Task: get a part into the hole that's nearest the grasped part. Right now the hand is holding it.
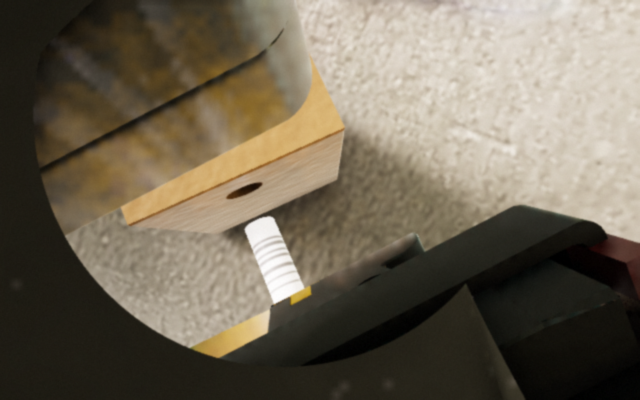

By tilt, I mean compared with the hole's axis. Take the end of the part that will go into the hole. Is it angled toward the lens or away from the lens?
Away from the lens
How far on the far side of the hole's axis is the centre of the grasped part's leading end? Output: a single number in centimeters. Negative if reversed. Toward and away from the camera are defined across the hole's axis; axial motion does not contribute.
0.08
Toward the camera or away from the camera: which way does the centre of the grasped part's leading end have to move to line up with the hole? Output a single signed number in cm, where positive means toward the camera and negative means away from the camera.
0.08
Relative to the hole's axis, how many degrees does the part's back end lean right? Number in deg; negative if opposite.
-1
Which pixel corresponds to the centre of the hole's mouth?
[244, 190]
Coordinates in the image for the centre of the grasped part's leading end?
[259, 224]
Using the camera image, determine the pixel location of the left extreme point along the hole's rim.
[226, 198]
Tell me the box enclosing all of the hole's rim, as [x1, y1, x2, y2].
[226, 182, 262, 199]
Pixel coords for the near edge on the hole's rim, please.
[242, 186]
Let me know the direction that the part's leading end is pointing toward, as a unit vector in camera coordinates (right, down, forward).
[-0.42, -0.84, 0.35]
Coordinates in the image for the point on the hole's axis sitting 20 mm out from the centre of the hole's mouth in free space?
[267, 242]
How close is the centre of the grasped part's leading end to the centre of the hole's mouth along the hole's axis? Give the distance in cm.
1.30 cm
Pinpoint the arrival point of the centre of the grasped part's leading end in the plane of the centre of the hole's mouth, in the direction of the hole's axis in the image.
[245, 191]
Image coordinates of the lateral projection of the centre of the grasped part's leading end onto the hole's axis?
[259, 224]
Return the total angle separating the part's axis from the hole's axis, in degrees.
14
